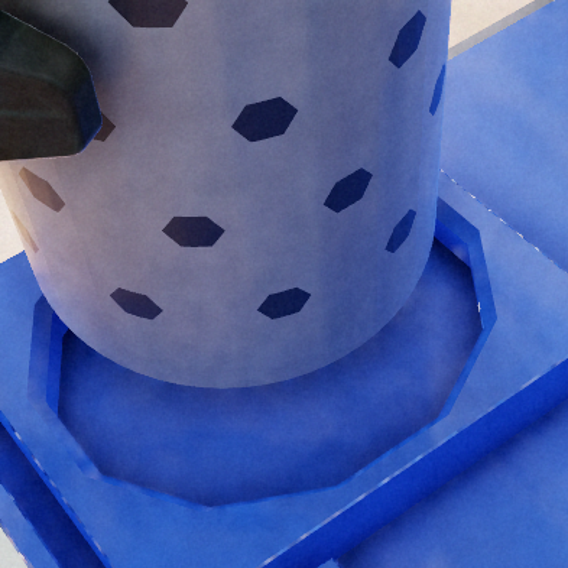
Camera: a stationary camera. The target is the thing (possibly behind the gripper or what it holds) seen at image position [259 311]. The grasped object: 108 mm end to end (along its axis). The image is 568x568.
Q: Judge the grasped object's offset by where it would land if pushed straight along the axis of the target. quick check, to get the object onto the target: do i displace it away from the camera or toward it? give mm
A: toward the camera, 12.3 mm
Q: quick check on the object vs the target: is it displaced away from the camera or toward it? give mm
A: away from the camera, 12.3 mm
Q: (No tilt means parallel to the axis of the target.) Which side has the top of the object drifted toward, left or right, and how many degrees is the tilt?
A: Right, 5°
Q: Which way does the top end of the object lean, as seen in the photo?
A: Right
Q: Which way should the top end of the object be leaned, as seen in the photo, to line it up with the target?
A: Left
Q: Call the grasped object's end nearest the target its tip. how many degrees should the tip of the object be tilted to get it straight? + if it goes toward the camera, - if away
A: +14°
